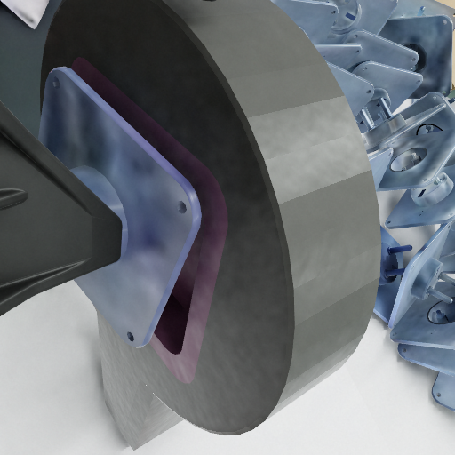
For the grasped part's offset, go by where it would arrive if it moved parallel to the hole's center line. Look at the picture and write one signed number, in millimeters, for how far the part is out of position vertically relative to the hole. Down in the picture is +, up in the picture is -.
-6.1 mm
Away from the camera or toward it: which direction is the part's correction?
Away from the camera.
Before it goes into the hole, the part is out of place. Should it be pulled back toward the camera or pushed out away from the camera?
Pushed out
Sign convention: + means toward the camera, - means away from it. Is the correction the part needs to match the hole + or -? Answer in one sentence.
The correction is -.
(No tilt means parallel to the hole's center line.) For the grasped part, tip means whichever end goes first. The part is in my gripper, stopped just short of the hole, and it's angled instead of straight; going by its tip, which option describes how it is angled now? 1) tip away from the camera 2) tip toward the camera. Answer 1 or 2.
1
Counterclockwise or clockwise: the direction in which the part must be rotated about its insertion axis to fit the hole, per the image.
counterclockwise
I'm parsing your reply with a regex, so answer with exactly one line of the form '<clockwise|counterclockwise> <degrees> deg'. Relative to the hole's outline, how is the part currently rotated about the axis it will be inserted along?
clockwise 8 deg
